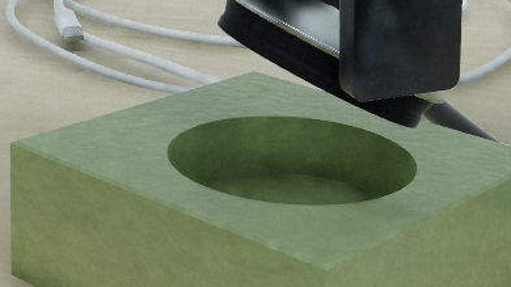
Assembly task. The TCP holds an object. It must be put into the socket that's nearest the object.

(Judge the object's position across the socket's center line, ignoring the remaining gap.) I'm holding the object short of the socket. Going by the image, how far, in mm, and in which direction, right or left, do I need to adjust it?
4 mm, left

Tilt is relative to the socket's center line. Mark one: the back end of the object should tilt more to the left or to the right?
left

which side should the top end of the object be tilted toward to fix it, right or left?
left

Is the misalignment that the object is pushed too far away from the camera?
No

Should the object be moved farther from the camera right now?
Yes

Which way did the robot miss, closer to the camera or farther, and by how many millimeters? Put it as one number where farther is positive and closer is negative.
-12 mm

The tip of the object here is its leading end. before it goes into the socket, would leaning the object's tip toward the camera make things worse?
yes

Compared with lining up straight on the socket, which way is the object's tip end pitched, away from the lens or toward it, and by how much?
Toward the lens, 11°
